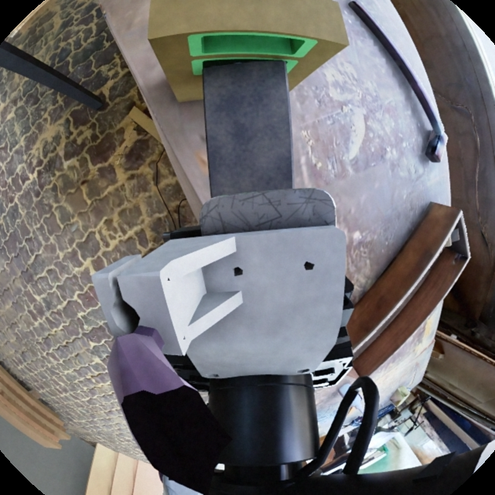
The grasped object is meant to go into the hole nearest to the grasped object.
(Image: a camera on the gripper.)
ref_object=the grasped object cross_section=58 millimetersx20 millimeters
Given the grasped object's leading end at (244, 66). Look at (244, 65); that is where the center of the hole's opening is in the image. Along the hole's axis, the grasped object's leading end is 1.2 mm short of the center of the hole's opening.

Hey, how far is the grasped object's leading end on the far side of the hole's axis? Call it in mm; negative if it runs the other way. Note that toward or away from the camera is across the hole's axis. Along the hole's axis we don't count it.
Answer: 0.2
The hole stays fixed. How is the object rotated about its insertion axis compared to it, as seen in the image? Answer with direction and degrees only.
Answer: counterclockwise 14 degrees
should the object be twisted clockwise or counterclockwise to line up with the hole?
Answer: clockwise
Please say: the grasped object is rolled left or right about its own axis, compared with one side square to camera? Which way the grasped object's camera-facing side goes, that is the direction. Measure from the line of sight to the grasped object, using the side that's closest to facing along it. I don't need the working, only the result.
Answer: Left
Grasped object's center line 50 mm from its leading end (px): (248, 128)
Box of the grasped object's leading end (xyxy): [201, 59, 285, 76]
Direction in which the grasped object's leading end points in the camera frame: [-0.06, -0.93, -0.36]
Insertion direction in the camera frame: [-0.08, -0.93, -0.36]
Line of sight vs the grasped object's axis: 64°
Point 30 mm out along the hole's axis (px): (247, 101)
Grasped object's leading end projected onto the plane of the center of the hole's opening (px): (244, 65)
